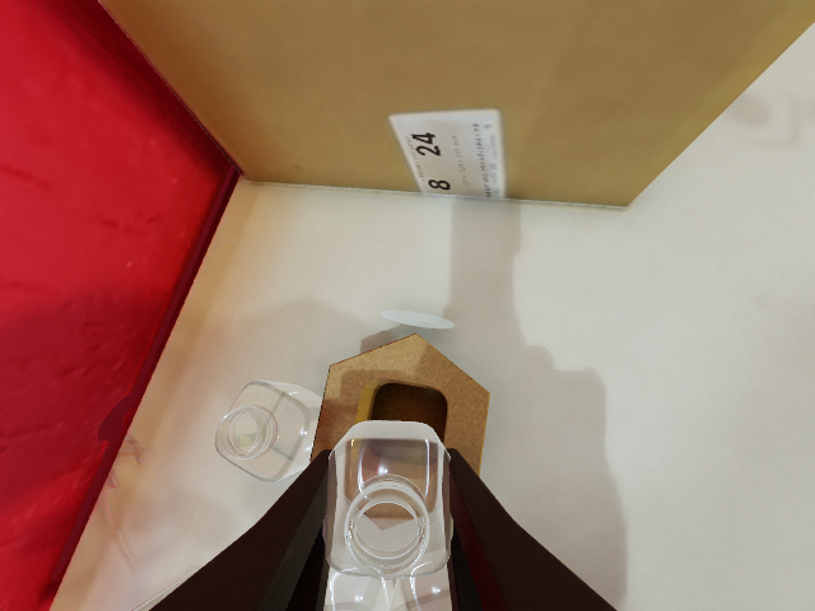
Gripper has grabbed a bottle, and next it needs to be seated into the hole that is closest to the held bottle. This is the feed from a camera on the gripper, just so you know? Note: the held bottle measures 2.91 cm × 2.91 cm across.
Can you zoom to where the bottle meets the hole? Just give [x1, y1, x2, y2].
[210, 251, 570, 611]
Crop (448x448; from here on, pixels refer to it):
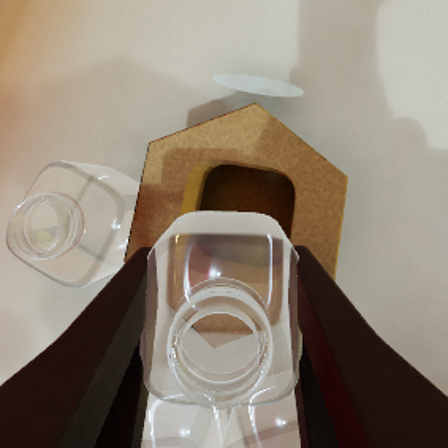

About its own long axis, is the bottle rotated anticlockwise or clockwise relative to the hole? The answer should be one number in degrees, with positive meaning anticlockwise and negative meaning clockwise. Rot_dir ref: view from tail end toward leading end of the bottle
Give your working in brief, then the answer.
Across its leading end, its midline runs from (170, 267) to (280, 270)
Matched to the hole, that would run from (171, 259) to (279, 278)
So it's rolled about 8° anticlockwise
Answer: 8

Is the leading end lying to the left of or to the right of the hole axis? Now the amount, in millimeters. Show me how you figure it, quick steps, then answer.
Leading end at (225, 269), hole at (235, 219)
Gap along the axis ≈ 4.6 mm
Pushed straight in, it lands at (227, 266)
Its miss has a component of 8.0 px to the left
Scale that way ≈ 3.76 px/mm
Offset = 8.0 / 3.76 = 2.1 mm
Answer: left, 2.1 mm

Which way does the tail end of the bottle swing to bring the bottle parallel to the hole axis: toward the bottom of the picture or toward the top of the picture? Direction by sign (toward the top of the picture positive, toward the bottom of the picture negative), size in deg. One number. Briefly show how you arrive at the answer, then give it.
Leading end at (225, 269)
50 mm back along its center line: (220, 335)
If it were straight, that would be at (188, 312)
The difference has a component of 22.8 px toward the bottom of the picture
At about 6.71 px/mm, that's 22.8 / 6.71 = 3.4 mm
Its tail end leans asin(3.4 / 50) = 4° that way, so its leading end points toward the top of the picture
Answer: 4

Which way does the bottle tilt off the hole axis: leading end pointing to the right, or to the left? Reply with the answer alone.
left

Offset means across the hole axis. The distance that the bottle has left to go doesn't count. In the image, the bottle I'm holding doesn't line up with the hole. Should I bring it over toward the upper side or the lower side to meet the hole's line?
upper
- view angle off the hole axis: 6 degrees
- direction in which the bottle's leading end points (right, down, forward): [-0.02, 0.16, 0.99]
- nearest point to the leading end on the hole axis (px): (234, 220)
